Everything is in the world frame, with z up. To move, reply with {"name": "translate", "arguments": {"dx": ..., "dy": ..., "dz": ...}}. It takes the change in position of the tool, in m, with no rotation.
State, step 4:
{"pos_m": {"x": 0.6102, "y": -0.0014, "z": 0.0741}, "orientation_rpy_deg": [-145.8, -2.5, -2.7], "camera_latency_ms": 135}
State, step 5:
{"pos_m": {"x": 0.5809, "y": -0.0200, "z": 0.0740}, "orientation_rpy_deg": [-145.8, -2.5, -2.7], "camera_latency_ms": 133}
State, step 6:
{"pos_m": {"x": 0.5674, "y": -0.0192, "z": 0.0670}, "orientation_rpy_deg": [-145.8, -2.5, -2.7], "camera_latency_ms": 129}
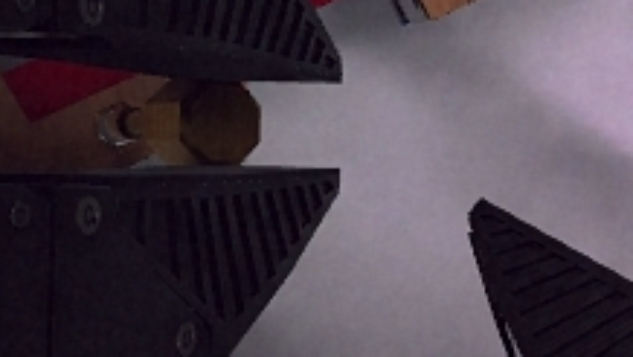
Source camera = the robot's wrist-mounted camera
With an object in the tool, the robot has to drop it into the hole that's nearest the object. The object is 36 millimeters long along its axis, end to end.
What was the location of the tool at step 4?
{"x": 0.6102, "y": -0.0014, "z": 0.0741}
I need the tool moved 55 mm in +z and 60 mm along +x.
{"name": "translate", "arguments": {"dx": 0.0600, "dy": 0.0000, "dz": 0.0550}}
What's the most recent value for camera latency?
129 ms
